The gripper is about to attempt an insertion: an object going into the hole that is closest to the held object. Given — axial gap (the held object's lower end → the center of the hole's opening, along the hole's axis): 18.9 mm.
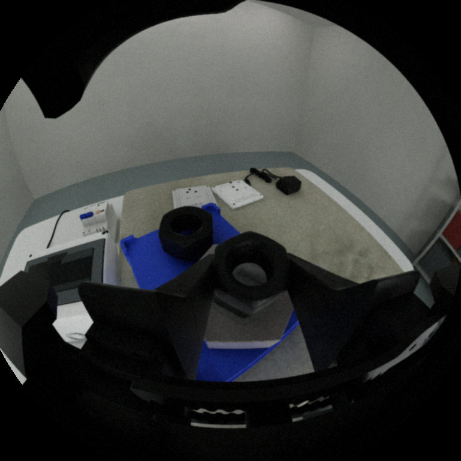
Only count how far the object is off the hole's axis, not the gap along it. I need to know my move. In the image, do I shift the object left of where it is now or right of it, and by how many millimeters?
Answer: Left of it, 2.7 mm

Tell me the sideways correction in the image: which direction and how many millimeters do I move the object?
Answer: Left, 2.7 mm
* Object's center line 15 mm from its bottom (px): (250, 272)

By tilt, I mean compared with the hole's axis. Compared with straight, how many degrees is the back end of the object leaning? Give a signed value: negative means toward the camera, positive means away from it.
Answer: -11°

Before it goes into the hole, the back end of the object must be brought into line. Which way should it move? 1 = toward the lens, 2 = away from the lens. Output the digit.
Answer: 2
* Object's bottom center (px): (248, 280)
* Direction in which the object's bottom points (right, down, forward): [0.00, 0.58, 0.81]

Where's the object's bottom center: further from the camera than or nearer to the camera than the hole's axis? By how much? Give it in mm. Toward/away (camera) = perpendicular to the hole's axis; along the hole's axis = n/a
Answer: 4.4 mm nearer

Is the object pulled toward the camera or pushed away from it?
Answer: pulled
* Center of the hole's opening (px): (242, 287)
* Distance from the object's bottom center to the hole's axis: 5.1 mm
